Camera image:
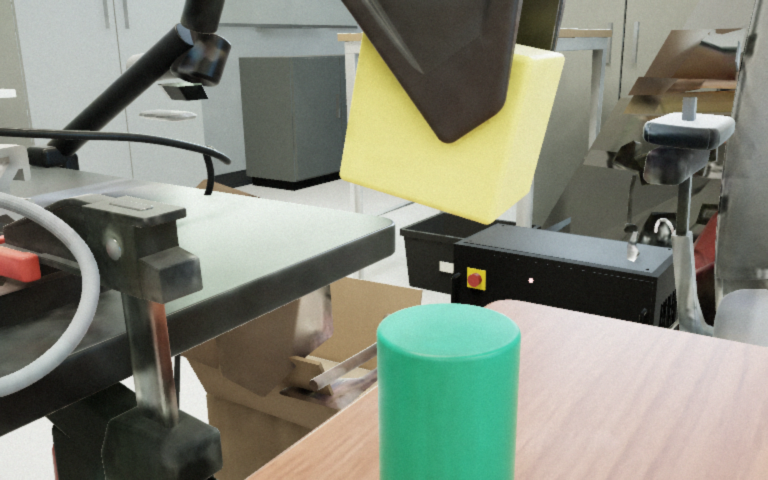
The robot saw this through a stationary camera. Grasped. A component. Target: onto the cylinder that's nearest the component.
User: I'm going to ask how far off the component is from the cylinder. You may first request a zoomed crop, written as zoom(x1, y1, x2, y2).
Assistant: zoom(290, 150, 620, 480)
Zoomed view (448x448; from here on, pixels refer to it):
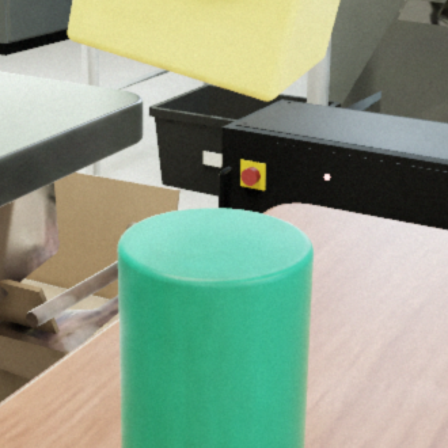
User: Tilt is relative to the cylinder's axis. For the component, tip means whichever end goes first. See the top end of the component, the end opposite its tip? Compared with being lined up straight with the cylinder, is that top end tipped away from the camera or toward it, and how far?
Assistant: Toward the camera, 4 degrees.
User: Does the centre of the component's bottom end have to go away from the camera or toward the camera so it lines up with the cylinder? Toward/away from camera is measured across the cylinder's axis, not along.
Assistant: toward
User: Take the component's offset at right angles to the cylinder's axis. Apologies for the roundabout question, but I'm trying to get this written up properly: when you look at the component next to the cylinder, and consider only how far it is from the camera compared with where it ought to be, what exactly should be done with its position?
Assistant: Move it closer to the camera
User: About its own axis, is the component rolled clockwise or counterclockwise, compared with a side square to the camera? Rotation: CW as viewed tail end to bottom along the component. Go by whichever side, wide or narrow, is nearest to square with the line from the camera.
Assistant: clockwise
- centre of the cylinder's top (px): (215, 240)
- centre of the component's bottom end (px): (201, 51)
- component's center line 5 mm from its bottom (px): (208, 18)
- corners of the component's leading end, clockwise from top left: (62, 40), (147, 10), (326, 61), (271, 105)
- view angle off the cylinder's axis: 67°
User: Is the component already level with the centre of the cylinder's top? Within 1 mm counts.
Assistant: no
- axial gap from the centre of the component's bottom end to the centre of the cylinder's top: 28.7 mm
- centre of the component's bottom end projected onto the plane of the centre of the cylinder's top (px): (200, 237)
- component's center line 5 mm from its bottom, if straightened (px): (201, 17)
